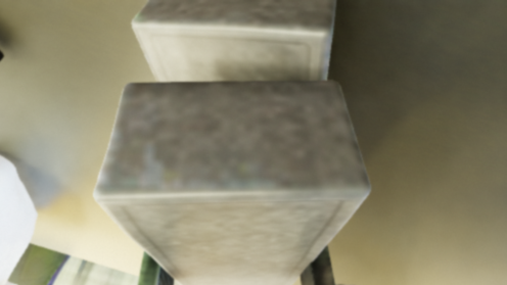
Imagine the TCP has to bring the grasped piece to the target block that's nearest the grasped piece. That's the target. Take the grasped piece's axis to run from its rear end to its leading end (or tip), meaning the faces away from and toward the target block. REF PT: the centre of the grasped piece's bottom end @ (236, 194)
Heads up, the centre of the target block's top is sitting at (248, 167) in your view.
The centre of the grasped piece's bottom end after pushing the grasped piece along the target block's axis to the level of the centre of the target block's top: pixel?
(242, 173)

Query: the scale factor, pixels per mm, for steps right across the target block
2.5

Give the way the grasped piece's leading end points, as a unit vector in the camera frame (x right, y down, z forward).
[-0.03, -0.83, 0.56]

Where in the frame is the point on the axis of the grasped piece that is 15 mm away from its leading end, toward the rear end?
(236, 231)

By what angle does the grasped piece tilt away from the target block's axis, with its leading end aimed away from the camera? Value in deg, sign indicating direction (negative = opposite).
2.5

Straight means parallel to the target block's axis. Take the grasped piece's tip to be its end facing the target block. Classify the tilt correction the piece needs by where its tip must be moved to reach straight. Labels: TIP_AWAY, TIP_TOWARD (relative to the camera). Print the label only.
TIP_TOWARD

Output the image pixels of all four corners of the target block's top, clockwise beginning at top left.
(125, 19), (337, 29), (302, 232), (217, 215)

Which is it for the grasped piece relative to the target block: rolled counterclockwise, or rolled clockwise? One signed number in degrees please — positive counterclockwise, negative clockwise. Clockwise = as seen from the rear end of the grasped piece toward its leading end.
-6.7

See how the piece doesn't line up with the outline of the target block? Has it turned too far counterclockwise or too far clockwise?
clockwise

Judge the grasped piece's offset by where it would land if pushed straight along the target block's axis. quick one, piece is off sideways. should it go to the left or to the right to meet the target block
to the right

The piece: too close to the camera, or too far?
Too far

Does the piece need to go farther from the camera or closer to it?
Closer to the camera, by 7.2 mm.

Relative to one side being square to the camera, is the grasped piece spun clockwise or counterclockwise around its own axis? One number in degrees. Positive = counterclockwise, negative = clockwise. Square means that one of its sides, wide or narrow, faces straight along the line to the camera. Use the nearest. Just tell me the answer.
0.3
